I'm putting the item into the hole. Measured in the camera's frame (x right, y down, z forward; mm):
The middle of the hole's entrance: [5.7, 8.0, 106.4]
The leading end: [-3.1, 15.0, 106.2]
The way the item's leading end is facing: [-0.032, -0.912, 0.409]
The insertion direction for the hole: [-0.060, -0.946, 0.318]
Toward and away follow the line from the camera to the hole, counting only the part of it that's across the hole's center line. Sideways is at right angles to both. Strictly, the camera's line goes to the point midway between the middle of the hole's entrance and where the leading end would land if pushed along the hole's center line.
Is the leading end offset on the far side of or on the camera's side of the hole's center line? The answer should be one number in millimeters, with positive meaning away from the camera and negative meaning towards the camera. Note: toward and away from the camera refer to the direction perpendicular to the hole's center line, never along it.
1.9

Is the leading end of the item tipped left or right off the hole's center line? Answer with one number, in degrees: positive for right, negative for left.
1

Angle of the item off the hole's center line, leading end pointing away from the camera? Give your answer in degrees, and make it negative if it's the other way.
6

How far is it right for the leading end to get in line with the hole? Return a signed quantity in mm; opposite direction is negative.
9.2
